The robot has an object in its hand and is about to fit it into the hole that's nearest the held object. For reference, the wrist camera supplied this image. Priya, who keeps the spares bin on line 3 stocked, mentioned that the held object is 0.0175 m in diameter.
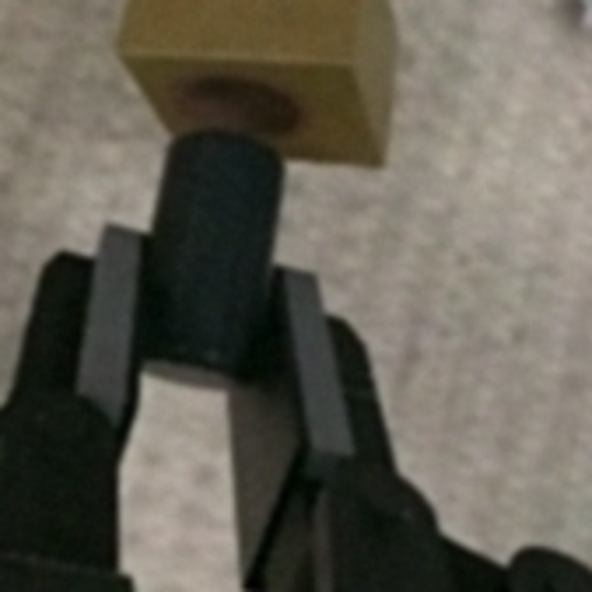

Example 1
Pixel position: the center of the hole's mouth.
[239, 106]
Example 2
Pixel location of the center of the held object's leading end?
[227, 151]
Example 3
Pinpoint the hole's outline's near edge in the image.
[244, 80]
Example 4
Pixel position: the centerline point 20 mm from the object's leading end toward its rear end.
[203, 288]
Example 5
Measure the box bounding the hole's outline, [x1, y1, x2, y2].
[179, 77, 301, 133]
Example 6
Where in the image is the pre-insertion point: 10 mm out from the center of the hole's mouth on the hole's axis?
[228, 169]
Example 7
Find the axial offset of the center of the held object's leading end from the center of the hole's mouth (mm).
7.7
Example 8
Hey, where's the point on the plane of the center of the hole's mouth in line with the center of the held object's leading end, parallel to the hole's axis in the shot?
[236, 103]
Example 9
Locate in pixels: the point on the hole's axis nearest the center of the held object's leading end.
[230, 155]
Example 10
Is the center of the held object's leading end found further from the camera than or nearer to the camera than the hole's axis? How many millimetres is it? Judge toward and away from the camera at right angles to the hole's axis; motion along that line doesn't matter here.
1.0 mm nearer
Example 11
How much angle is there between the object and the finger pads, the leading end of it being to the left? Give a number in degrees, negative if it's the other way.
0
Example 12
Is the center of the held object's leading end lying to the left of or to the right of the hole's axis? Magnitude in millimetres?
0.6 mm left
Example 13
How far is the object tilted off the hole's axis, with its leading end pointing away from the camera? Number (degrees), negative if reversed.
-1
